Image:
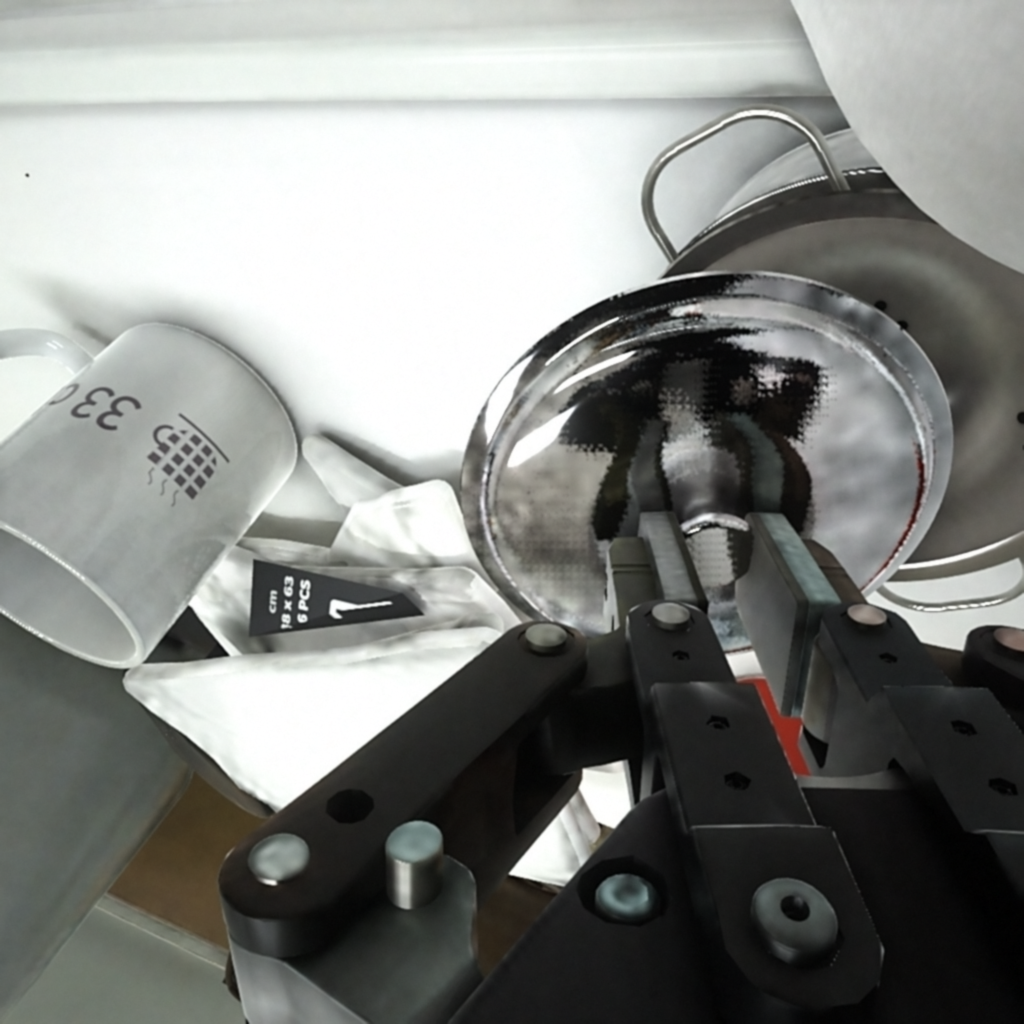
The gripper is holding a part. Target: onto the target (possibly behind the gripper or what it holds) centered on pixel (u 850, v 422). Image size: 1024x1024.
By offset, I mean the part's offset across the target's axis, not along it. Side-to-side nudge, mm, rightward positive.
24.9 mm
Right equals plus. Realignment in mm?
24.9 mm
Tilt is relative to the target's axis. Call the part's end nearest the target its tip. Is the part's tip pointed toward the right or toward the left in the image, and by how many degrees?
Toward the left, 21°
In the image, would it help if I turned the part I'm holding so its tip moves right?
Yes
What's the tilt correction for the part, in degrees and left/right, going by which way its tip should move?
21° right
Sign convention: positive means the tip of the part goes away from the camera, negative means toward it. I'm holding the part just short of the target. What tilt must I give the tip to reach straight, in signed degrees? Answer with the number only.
-10
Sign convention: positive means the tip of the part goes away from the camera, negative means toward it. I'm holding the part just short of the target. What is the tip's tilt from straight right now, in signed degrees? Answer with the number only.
10
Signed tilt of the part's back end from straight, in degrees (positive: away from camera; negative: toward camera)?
-10°
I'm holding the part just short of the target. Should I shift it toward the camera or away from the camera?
I should shift it toward the camera.
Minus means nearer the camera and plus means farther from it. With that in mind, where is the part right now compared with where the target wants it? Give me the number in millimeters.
+6.7 mm
